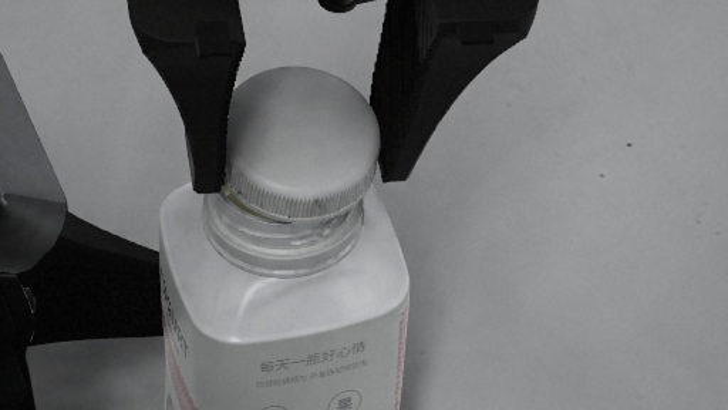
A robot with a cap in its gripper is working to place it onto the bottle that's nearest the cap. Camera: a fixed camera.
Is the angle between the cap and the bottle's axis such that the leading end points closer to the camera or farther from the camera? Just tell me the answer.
Farther
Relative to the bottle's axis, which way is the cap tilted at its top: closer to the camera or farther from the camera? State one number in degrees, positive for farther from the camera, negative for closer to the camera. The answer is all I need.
-9
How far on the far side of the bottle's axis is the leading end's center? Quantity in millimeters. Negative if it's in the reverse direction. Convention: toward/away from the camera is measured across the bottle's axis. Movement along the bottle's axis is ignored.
-0.3
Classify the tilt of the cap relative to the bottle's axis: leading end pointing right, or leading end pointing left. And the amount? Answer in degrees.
6 degrees left
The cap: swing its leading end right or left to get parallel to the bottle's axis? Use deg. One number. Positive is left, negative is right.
-6
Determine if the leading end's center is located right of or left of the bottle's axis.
Right
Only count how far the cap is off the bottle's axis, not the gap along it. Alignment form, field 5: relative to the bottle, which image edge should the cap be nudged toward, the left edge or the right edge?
Left edge
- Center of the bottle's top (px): (283, 171)
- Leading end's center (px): (295, 155)
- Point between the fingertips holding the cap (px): (295, 153)
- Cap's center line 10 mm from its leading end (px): (300, 131)
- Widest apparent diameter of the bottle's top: 145 px
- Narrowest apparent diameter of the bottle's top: 104 px
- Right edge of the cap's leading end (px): (376, 161)
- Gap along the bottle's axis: 5.8 mm
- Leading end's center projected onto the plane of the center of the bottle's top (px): (295, 172)
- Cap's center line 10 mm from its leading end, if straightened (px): (295, 126)
